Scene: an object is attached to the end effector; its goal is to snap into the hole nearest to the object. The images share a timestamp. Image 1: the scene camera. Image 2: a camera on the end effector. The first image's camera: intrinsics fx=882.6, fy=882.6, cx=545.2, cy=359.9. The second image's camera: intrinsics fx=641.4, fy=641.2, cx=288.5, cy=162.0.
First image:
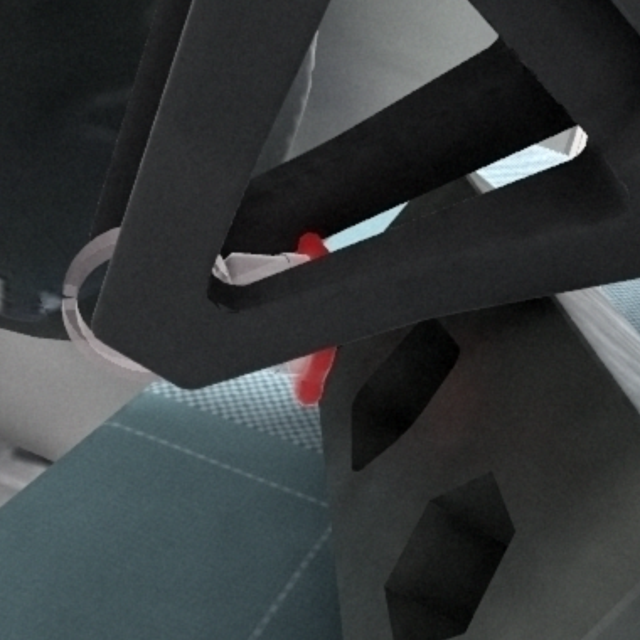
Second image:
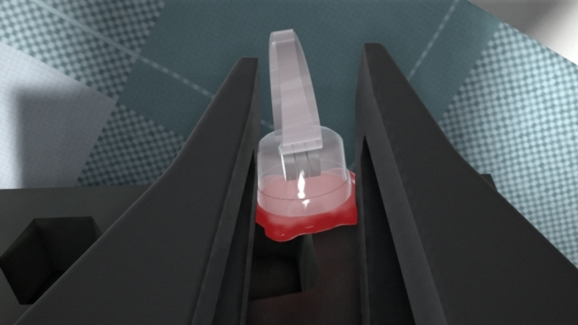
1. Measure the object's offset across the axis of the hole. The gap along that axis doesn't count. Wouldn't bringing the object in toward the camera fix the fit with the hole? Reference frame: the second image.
Yes

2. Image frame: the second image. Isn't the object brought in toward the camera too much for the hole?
No

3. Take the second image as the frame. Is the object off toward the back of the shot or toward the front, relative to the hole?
Toward the back

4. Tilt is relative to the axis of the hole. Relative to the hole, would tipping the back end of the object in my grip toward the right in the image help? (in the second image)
Yes

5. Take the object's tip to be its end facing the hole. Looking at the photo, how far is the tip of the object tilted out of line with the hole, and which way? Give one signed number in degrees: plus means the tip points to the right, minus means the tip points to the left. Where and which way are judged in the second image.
15°

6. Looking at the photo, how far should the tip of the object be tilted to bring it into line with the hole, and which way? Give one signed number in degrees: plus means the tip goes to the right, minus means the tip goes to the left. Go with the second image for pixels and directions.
-15°

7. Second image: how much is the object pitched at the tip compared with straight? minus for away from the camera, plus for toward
+25°

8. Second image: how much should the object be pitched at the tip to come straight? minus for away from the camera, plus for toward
-25°

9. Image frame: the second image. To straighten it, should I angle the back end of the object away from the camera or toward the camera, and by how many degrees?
Toward the camera, 25 degrees

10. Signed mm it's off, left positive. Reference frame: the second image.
-7.7 mm
